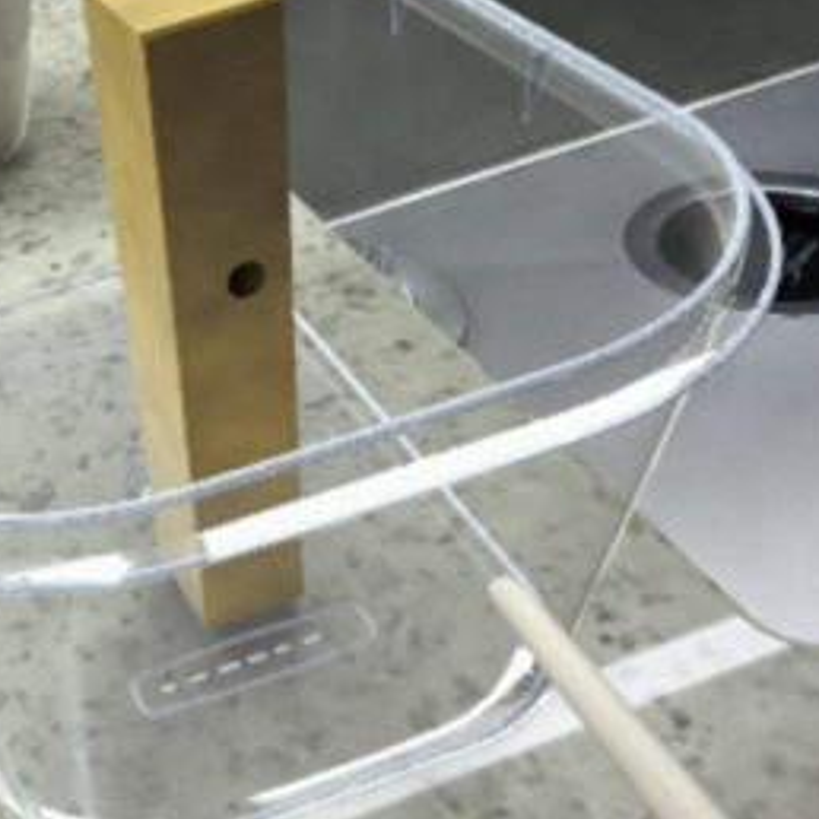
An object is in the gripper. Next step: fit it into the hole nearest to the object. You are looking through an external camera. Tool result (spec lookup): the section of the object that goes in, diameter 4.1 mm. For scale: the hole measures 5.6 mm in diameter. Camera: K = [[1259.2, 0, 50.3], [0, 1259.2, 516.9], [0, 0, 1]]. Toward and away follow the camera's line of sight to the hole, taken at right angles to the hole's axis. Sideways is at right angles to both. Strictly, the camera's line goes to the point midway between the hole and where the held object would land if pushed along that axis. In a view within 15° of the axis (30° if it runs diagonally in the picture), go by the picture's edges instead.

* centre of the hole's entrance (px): (246, 279)
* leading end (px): (497, 582)
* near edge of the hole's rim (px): (235, 267)
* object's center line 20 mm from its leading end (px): (623, 735)
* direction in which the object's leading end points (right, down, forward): [-0.30, -0.64, 0.71]
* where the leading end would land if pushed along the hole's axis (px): (228, 285)
